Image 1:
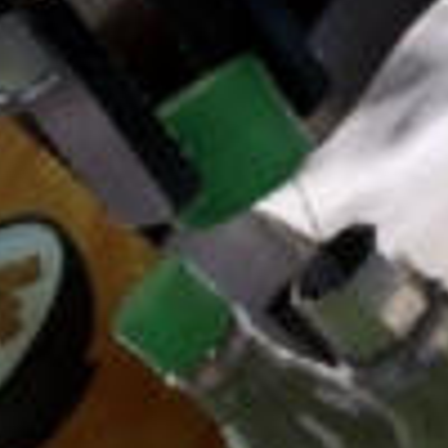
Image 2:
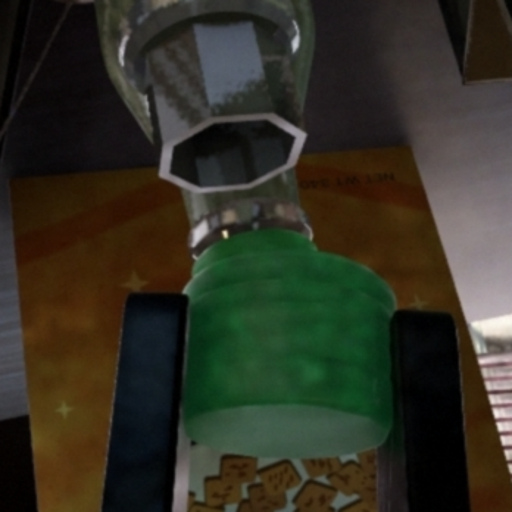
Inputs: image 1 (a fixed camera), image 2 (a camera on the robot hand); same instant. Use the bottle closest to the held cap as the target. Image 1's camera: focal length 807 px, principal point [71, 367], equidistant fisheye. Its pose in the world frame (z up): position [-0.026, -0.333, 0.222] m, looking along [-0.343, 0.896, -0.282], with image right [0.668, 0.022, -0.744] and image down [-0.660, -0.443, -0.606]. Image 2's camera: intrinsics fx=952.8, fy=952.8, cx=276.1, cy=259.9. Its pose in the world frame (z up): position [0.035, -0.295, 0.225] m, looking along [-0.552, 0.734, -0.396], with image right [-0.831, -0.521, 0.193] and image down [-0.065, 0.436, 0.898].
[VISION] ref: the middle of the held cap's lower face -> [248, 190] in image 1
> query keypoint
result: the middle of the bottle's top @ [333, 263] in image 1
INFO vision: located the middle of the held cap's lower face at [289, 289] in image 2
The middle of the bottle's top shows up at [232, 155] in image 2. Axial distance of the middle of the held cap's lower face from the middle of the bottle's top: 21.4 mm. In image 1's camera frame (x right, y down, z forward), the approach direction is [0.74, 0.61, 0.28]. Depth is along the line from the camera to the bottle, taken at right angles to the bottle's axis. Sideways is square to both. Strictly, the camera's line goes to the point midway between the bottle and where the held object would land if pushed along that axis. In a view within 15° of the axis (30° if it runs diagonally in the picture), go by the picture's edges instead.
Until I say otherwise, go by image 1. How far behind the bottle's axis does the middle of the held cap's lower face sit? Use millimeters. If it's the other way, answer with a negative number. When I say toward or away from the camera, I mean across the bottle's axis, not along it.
-4.0

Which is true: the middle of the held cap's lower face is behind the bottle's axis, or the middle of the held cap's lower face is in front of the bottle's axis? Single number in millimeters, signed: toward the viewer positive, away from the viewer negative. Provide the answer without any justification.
4.0

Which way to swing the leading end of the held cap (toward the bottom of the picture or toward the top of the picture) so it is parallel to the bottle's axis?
Up

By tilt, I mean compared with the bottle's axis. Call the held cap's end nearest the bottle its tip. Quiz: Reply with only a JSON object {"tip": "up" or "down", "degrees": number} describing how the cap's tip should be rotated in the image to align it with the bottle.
{"tip": "up", "degrees": 12}

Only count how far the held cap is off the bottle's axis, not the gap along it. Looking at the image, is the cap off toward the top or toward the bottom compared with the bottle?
It's off toward the bottom of the image.

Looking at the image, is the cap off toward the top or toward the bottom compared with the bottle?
It's off toward the bottom of the image.
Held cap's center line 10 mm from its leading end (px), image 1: [214, 138]
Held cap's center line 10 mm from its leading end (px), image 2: [287, 367]
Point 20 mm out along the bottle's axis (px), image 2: [260, 291]
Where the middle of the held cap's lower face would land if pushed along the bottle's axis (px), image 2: [256, 140]
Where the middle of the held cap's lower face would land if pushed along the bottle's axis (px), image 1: [334, 277]

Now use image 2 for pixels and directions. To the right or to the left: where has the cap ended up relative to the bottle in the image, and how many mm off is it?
To the right, 3.5 mm

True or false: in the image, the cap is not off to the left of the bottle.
True
